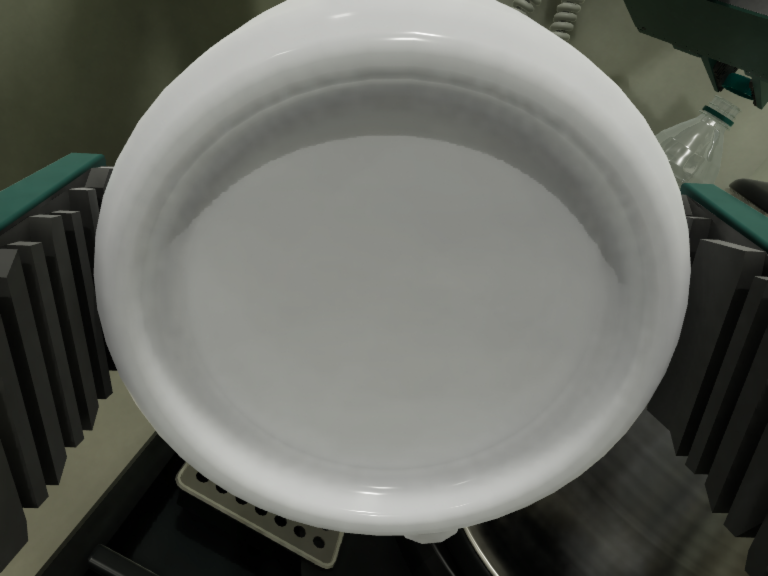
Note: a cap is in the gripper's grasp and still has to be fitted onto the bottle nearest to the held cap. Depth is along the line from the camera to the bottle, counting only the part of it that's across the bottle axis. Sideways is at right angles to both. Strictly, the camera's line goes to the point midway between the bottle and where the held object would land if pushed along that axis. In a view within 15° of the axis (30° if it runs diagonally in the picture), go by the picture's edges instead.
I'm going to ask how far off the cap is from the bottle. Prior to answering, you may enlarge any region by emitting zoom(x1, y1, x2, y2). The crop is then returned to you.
zoom(668, 40, 768, 140)
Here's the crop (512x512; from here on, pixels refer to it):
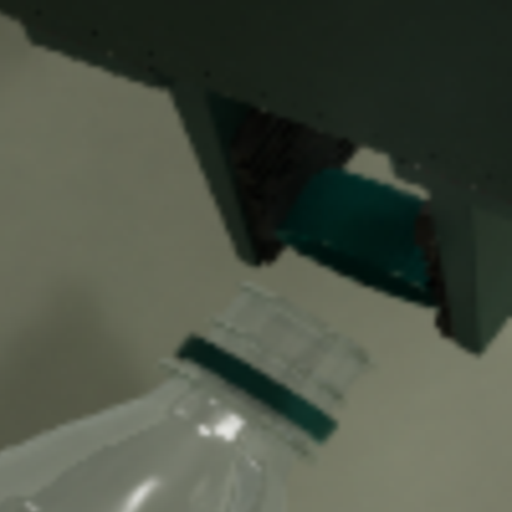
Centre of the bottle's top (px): (310, 321)
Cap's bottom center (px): (362, 271)
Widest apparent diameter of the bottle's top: 165 px
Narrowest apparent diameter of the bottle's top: 13 px
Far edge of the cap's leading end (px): (354, 281)
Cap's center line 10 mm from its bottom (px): (397, 216)
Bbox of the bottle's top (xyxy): [240, 278, 381, 364]
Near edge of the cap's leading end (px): (370, 260)
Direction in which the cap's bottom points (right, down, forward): [-0.41, 0.84, 0.35]
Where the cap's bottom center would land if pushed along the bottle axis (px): (316, 328)

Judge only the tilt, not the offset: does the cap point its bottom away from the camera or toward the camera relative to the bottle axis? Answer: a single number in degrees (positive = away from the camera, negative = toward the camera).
-2

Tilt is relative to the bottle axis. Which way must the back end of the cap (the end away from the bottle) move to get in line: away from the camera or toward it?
Toward it

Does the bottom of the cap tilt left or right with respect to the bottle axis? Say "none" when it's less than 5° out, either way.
Right

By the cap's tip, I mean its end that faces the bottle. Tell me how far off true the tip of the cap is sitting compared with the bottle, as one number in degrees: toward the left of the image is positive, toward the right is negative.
-7°

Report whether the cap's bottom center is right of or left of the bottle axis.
Right

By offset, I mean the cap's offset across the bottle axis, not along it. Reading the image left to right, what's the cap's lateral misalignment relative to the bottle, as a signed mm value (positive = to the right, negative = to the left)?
+2 mm
